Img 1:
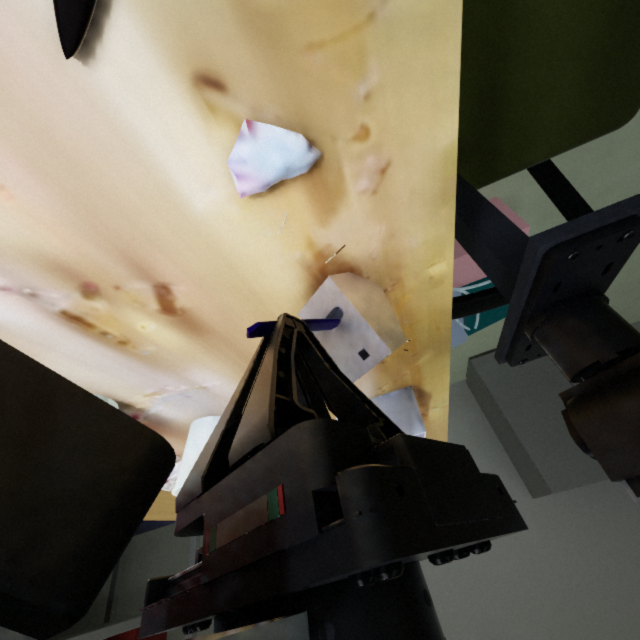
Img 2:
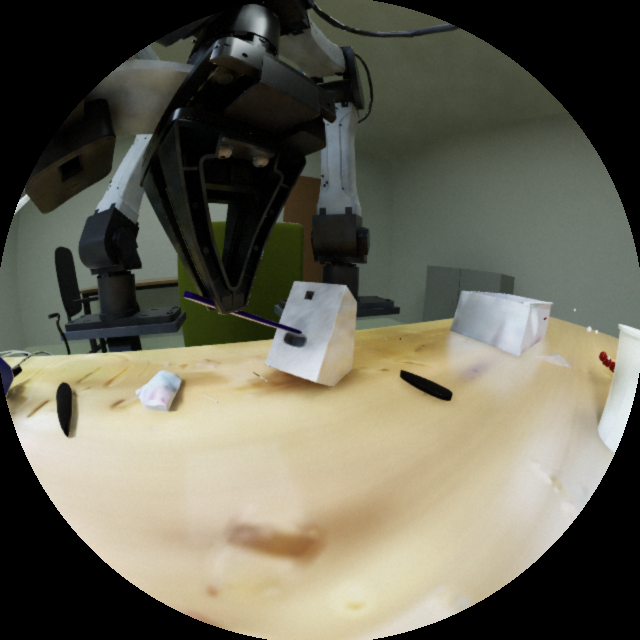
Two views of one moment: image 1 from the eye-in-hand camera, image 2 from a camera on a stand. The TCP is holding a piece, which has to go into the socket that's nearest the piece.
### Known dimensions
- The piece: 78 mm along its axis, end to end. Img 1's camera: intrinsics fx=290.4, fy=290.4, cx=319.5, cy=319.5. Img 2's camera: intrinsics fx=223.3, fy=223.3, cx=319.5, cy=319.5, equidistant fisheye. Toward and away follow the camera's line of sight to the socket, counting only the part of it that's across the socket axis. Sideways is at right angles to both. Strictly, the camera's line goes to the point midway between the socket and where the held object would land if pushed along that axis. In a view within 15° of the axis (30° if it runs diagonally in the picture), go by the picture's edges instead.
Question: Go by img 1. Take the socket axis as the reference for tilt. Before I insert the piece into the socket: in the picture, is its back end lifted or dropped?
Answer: Lifted

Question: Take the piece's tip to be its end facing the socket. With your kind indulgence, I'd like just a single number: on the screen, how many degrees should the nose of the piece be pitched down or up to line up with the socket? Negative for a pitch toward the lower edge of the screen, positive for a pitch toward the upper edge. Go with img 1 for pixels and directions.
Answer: +10°

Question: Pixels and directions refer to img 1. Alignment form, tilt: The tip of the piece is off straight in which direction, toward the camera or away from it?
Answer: The tip is off straight by 6° away from the camera.

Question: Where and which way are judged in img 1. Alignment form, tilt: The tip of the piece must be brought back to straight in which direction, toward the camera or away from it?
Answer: The tip must be brought back 6° toward the camera.
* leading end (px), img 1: [337, 323]
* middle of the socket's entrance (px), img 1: [333, 317]
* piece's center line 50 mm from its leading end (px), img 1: [289, 327]
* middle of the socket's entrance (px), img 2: [294, 339]
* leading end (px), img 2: [298, 332]
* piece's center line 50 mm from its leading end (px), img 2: [234, 311]
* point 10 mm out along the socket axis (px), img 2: [286, 334]
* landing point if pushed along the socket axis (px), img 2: [298, 332]
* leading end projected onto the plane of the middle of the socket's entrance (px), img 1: [337, 323]

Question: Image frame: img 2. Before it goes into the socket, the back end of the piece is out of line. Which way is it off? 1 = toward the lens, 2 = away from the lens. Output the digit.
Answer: 2

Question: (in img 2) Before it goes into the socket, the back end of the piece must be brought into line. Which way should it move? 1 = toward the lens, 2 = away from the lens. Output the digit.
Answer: 1
